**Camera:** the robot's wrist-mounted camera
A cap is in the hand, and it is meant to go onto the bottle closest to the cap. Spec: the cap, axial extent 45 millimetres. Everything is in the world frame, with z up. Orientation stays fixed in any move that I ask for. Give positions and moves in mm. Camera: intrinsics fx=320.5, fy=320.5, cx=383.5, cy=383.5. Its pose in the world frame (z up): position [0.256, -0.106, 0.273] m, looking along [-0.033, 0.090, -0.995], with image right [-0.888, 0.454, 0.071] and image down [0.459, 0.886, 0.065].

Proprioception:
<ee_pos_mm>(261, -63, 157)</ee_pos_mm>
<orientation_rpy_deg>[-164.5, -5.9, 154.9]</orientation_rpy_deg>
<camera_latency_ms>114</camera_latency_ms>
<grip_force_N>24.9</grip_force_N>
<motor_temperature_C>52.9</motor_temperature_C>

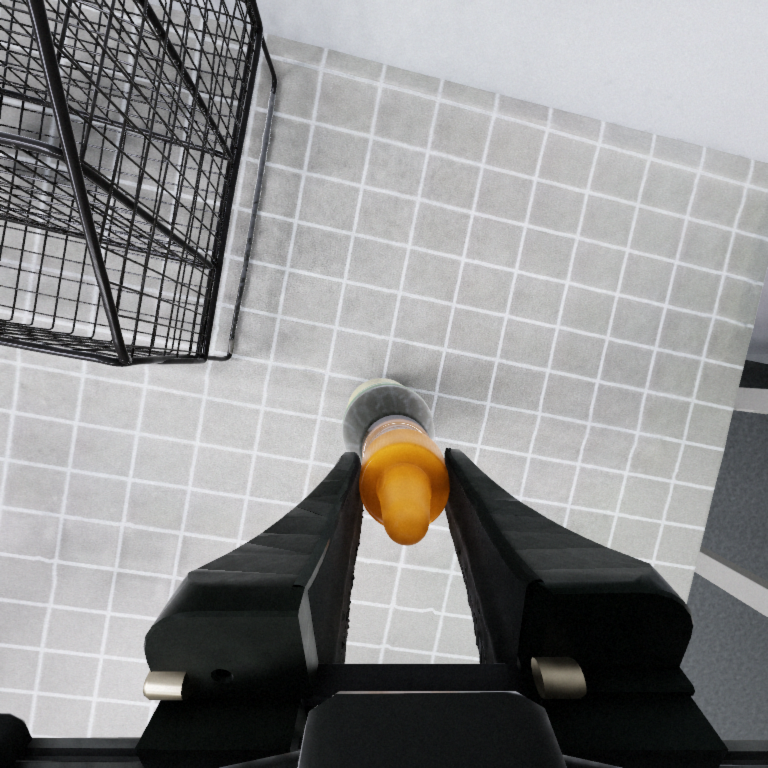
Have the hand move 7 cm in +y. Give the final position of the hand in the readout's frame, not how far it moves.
(261, 7, 157)
